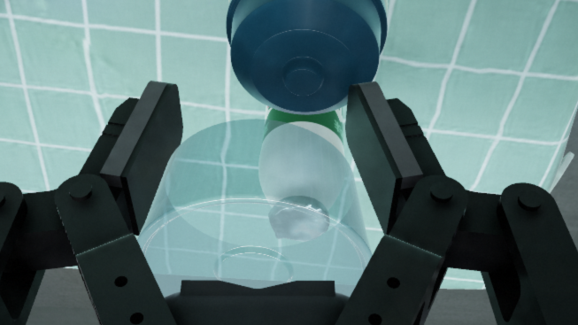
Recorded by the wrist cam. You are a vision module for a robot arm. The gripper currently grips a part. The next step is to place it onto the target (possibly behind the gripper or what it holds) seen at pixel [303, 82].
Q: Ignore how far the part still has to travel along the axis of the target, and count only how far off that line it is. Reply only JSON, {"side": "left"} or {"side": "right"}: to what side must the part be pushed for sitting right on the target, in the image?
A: {"side": "right"}
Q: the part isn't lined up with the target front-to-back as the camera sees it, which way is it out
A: back, away from the camera
